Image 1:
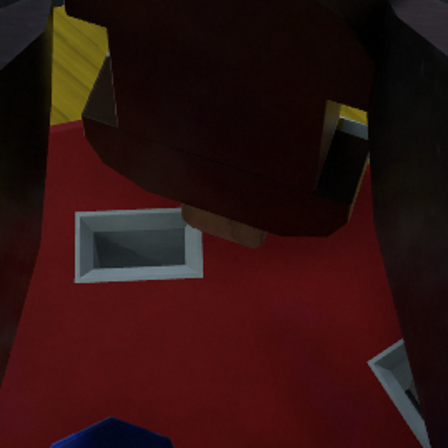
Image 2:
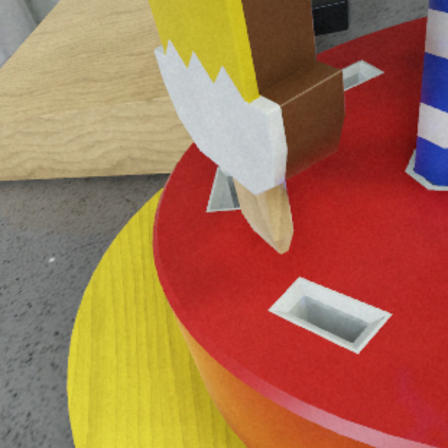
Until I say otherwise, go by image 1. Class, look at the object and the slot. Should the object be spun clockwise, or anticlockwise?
anticlockwise
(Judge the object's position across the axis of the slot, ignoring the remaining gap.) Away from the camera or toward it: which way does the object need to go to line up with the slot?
away
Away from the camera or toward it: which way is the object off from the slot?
toward
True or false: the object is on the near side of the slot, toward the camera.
True
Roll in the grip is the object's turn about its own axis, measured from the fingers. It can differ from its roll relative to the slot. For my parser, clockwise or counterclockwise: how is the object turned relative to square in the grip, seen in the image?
clockwise
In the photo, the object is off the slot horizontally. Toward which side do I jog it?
The left side
